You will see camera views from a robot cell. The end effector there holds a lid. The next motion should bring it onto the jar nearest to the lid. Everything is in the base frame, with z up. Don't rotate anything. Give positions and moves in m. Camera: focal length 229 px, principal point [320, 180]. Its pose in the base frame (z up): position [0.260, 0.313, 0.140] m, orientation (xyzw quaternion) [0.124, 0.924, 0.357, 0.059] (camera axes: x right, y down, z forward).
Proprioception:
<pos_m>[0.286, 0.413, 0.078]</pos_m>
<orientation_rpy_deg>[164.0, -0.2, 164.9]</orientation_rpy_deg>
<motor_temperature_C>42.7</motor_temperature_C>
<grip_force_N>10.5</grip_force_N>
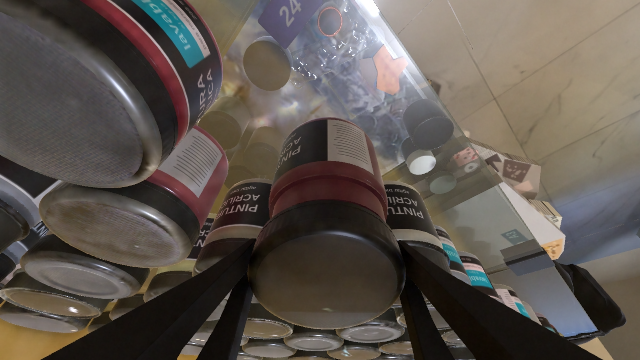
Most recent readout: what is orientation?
[164.0, -0.2, 164.9]

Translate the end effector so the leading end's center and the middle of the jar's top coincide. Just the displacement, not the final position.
[-0.001, 0.000, -0.012]
